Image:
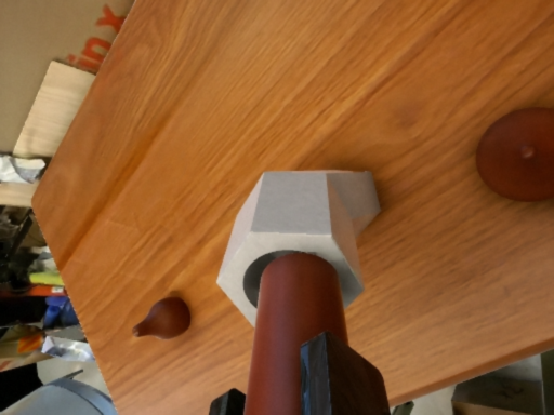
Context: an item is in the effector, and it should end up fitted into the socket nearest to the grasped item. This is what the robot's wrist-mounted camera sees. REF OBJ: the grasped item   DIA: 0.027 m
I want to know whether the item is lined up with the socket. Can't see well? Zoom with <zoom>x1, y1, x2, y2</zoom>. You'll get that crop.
<zoom>170, 105, 480, 415</zoom>
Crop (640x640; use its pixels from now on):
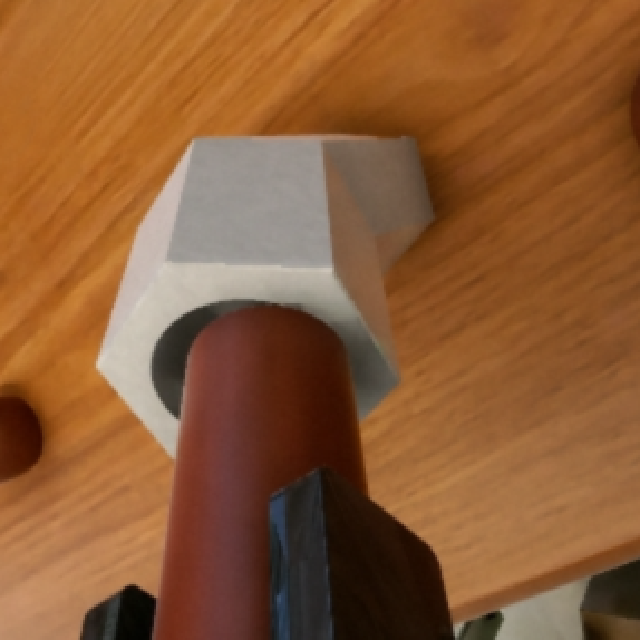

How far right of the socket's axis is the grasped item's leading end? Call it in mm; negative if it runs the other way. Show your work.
Leading end at [268, 368], socket at [246, 376]
Gap along the axis ≈ 0.8 mm
Pushed straight in, it lands at [268, 365]
Its miss has a component of 21.4 px right
Scale that way ≈ 5.97 px/mm
Offset = 21.4 / 5.97 = 3.6 mm
Answer: 3.6

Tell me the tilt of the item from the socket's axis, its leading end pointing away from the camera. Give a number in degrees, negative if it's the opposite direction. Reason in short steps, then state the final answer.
If it were straight, the item would be seen about 43° from end-on
It's seen about 42° from end-on
Its tail end leans 43 - 42 = 1° closer to the camera, so its leading end points farther from the camera
Answer: 1

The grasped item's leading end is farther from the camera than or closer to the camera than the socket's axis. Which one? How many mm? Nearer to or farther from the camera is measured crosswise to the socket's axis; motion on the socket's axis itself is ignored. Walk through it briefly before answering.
Leading end at [268, 368], socket at [246, 376]
Gap along the axis ≈ 0.8 mm
Pushed straight in, it lands at [268, 365]
Its miss has a component of 12.5 px closer to the camera
Scale that way ≈ 4.47 px/mm
Offset = 12.5 / 4.47 = 2.8 mm
Answer: 2.8 mm closer

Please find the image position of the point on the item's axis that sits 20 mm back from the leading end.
[268, 464]

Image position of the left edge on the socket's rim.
[150, 371]

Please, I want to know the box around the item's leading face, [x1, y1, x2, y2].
[187, 304, 350, 426]

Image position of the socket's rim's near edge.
[249, 299]

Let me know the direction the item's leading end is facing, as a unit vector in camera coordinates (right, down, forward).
[0.05, -0.51, 0.86]
